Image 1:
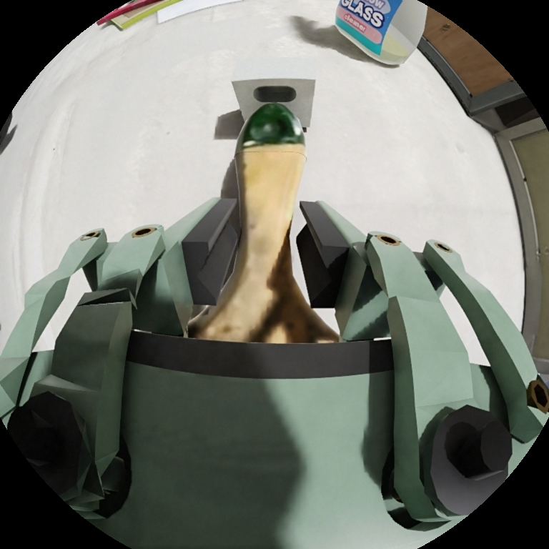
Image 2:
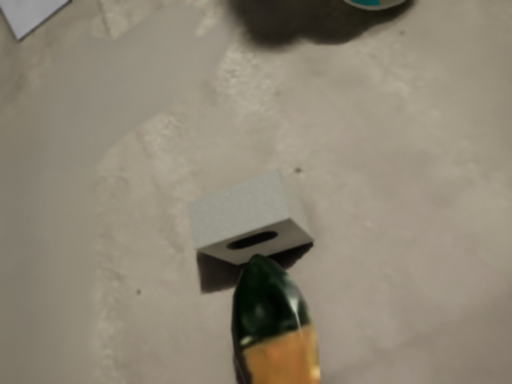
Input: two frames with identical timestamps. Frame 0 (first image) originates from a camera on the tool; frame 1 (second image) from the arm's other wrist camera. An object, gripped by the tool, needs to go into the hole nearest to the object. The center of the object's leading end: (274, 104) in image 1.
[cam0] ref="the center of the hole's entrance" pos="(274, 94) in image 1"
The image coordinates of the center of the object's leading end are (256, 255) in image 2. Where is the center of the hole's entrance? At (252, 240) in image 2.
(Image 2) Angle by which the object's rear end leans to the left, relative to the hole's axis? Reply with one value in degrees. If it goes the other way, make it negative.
0
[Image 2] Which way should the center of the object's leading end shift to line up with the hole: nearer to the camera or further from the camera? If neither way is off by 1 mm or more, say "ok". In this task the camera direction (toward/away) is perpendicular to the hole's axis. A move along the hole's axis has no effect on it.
Nearer
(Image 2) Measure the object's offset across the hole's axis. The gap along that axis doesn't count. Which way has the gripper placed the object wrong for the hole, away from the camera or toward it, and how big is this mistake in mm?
Away from the camera, 2.6 mm.
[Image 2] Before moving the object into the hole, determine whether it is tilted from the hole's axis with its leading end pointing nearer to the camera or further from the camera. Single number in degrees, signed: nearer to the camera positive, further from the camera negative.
-1
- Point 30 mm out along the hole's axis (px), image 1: (272, 129)
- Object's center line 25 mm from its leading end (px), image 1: (271, 134)
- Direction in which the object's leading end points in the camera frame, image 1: [0.05, -1.00, -0.01]
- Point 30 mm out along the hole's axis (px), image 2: (265, 305)
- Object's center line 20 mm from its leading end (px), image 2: (265, 297)
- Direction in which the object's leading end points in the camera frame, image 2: [-0.20, -0.89, 0.42]
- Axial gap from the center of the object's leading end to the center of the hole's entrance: 6.6 mm
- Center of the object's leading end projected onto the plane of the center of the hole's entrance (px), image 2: (253, 242)
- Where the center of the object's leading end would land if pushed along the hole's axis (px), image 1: (274, 97)
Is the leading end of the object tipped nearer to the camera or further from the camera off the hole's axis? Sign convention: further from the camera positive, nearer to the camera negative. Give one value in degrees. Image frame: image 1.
1
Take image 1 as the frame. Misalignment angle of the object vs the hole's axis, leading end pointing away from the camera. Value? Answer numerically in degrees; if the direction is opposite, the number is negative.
1
